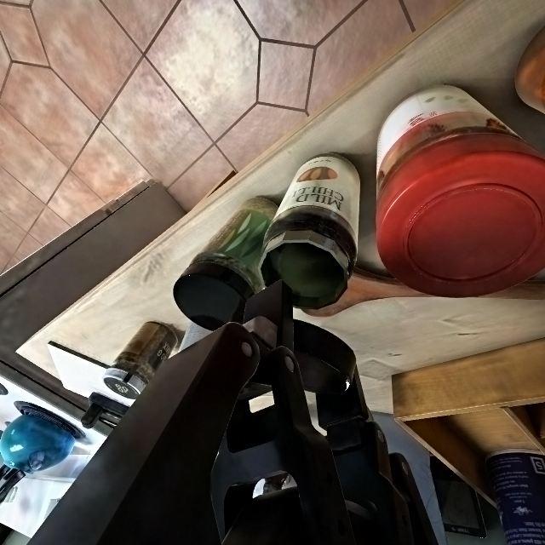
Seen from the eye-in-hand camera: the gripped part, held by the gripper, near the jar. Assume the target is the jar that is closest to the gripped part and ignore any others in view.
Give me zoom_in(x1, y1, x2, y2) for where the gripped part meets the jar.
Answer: zoom_in(160, 190, 370, 400)
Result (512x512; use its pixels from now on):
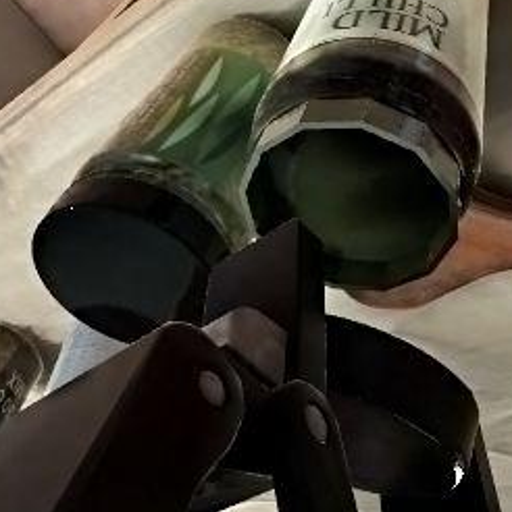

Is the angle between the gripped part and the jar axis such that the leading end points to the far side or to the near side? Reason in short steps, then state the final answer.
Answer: Leading end at [346, 381]
10 mm back along its center line: [331, 430]
If it were straight, that would be at [337, 427]
The difference has a component of 6.3 px to the far side
At about 3.06 px/mm, that's 6.3 / 3.06 = 2.1 mm
Its rear end leans asin(2.1 / 10) = 12° that way, so its leading end points to the near side
Answer: Near side

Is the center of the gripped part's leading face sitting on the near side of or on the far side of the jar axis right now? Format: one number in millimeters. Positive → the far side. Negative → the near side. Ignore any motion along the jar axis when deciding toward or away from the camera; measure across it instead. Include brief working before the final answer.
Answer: Leading end at [346, 381], jar at [345, 213]
Gap along the axis ≈ 21.8 mm
Pushed straight on, it lands at [365, 298]
Its miss has a component of 77.6 px to the far side
Scale that way ≈ 3.5 px/mm
Offset = 77.6 / 3.5 = 22.2 mm
Answer: 22.2

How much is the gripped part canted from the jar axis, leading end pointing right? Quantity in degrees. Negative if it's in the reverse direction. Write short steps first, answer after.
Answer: Leading end at [346, 381]
10 mm back along its center line: [331, 430]
If it were straight, that would be at [337, 427]
The difference has a component of 4.6 px left
At about 5.61 px/mm, that's 4.6 / 5.61 = 0.8 mm
Its rear end leans asin(0.8 / 10) = 5° that way, so its leading end points right
Answer: 5

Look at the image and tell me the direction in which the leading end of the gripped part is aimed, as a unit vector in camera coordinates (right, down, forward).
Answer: [0.34, -0.74, 0.57]
